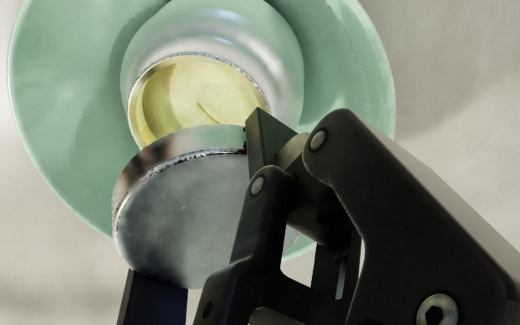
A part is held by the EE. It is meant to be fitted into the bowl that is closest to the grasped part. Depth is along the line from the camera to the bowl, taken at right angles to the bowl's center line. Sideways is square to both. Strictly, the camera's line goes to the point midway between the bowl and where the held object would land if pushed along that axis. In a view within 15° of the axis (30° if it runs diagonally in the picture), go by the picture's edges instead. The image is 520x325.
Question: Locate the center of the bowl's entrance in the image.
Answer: [196, 129]

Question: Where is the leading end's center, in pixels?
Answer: [209, 200]

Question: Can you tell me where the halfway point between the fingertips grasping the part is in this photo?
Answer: [212, 193]

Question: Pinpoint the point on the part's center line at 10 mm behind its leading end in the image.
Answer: [213, 221]

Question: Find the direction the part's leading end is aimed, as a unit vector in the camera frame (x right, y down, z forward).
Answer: [-0.24, -0.62, 0.75]

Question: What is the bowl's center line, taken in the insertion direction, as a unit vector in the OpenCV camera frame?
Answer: [0.10, -0.52, 0.85]

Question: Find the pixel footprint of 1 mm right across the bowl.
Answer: 2.6

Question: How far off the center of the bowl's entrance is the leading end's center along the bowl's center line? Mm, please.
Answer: 32.0 mm

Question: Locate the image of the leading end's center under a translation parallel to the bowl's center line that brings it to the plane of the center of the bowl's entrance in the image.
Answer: [224, 153]

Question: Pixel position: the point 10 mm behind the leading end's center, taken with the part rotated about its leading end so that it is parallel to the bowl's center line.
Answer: [203, 218]

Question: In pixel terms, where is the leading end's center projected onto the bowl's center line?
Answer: [175, 173]

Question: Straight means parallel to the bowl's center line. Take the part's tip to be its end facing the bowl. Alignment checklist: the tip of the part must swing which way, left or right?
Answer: right

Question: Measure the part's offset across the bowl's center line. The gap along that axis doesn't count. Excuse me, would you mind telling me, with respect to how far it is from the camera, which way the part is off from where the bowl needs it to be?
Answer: Too far from the camera
